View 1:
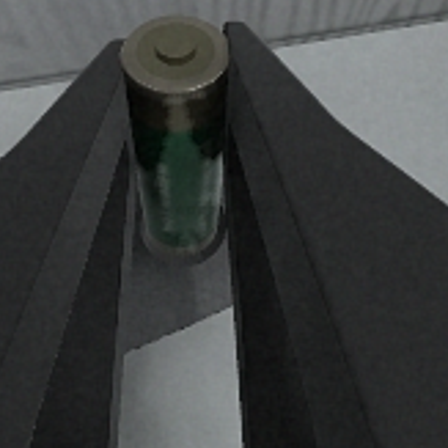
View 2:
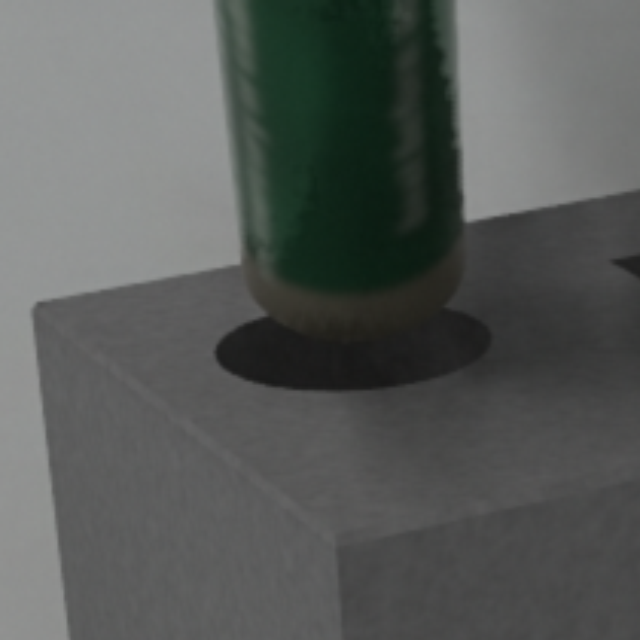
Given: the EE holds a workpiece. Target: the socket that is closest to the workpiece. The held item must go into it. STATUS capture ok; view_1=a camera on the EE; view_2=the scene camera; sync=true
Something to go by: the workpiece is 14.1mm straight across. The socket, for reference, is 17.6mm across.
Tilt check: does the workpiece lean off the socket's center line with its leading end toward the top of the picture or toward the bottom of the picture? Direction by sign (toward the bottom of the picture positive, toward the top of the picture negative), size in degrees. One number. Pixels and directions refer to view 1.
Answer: +28
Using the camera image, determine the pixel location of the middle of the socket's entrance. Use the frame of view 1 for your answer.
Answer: (183, 225)
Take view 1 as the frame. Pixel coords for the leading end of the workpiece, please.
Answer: (181, 225)
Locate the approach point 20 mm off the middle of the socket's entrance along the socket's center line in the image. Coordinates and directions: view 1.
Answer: (184, 229)
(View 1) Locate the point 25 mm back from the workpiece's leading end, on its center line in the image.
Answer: (179, 155)
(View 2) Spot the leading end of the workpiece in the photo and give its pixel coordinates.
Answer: (354, 268)
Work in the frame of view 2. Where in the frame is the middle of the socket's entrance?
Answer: (353, 344)
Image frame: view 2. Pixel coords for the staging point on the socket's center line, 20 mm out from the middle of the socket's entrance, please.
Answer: (332, 29)
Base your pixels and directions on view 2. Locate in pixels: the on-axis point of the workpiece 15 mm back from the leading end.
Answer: (341, 89)
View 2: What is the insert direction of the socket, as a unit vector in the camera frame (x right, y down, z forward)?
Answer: [0.03, 0.88, 0.47]
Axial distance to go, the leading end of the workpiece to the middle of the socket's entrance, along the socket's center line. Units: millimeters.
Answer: 5.0 mm
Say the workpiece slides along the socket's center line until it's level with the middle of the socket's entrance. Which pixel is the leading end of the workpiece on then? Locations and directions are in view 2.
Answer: (359, 344)
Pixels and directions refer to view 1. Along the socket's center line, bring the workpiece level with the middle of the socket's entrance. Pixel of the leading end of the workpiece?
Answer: (181, 224)
